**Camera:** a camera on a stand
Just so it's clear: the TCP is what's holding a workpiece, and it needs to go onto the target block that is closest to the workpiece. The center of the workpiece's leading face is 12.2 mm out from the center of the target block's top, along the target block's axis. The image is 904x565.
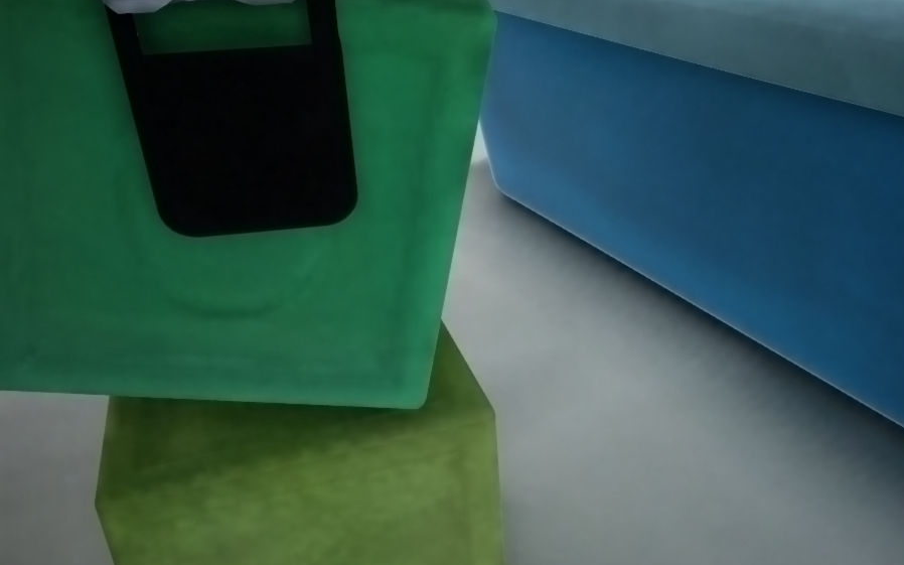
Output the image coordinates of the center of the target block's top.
(285, 358)
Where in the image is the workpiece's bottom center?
(238, 294)
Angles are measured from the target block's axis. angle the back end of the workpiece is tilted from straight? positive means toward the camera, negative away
+8.2°
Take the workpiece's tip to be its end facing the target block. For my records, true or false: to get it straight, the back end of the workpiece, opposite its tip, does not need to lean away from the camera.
False
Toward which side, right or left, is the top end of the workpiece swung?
right
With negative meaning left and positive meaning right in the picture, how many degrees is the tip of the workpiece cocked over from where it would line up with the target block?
-11.5°
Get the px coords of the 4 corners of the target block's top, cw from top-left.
(116, 317), (412, 264), (498, 409), (89, 503)
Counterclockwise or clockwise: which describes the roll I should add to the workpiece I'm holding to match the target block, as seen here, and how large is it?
Counterclockwise, 9.5°.
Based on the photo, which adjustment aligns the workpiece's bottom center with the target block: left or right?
right
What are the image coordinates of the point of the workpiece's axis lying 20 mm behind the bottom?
(242, 175)
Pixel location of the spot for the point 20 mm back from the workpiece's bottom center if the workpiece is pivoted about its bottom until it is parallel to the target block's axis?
(211, 170)
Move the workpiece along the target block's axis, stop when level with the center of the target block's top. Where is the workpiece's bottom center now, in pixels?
(252, 362)
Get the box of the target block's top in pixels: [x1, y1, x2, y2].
[89, 264, 498, 503]
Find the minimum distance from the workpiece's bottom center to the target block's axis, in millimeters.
5.2
